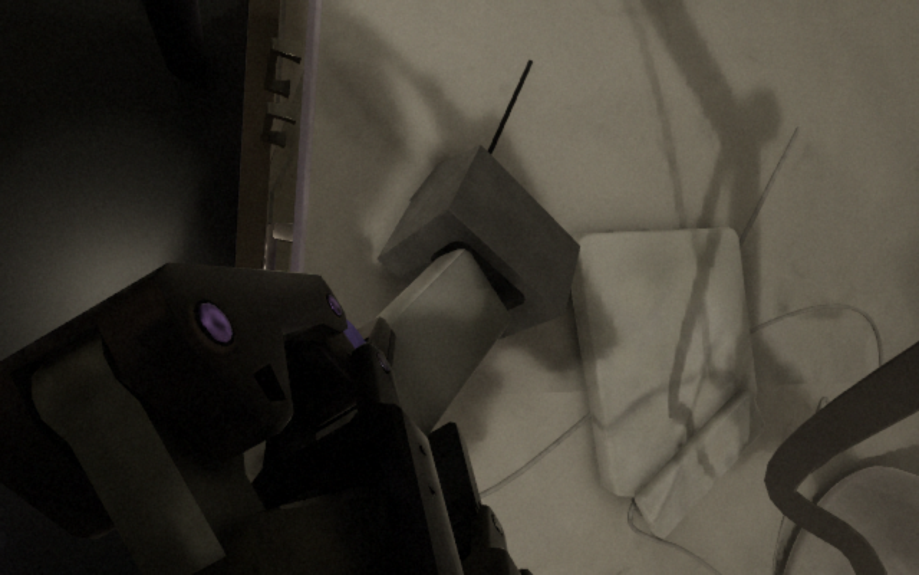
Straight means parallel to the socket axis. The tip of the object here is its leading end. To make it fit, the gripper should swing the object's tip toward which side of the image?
Left

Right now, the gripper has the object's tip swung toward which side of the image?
Right

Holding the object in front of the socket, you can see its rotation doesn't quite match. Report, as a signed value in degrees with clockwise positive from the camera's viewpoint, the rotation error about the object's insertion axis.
+7 degrees

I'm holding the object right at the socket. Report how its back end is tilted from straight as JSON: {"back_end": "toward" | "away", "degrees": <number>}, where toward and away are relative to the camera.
{"back_end": "toward", "degrees": 6}

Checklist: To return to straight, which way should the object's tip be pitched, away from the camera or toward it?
The tip should be pitched 6° toward the camera.

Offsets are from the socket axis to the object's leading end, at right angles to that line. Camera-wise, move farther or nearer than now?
Farther
